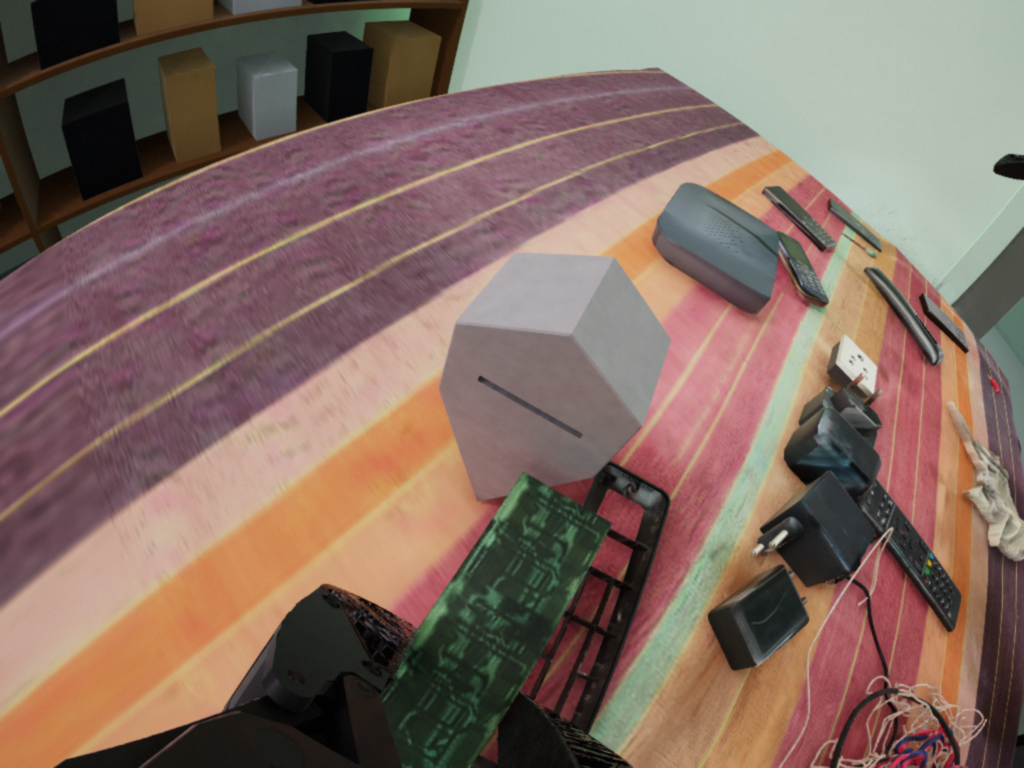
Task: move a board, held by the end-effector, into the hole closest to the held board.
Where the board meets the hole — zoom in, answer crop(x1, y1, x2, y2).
crop(210, 218, 760, 768)
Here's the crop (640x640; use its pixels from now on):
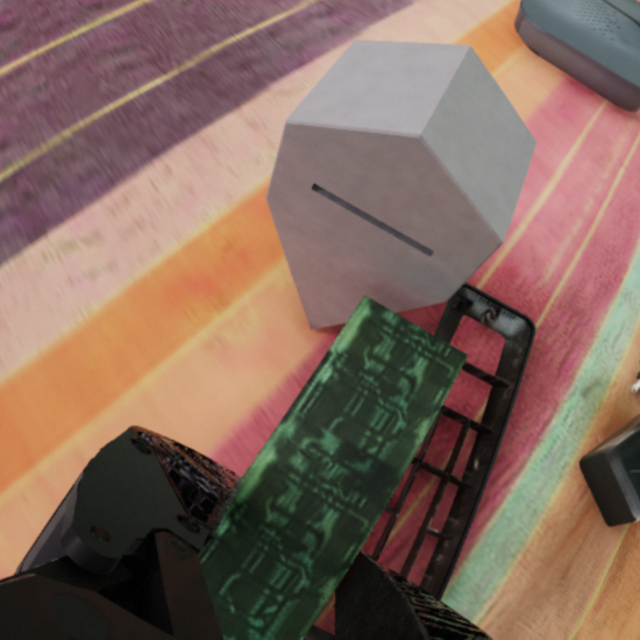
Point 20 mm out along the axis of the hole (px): (344, 269)

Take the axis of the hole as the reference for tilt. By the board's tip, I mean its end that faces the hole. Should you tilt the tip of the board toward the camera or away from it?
away
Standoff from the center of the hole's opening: 10.0 mm

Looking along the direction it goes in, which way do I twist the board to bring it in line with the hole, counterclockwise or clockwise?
Twist it 6° clockwise.

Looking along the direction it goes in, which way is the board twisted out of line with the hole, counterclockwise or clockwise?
It's twisted 6° counterclockwise out of line.

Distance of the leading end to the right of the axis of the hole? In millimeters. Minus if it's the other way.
27.5

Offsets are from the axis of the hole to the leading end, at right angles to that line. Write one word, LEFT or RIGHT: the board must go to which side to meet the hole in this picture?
LEFT
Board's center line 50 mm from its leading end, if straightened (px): (353, 457)

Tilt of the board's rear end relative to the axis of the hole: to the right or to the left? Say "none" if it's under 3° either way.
Left

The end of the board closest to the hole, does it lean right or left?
It leans right.

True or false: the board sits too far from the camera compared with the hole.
True

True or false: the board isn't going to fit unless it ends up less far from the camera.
True
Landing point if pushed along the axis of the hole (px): (426, 302)

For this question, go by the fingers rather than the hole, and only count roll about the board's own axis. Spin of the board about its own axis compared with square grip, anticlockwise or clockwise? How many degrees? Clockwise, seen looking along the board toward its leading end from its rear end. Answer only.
Anticlockwise, 9°
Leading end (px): (416, 325)
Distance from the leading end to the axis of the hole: 39.5 mm
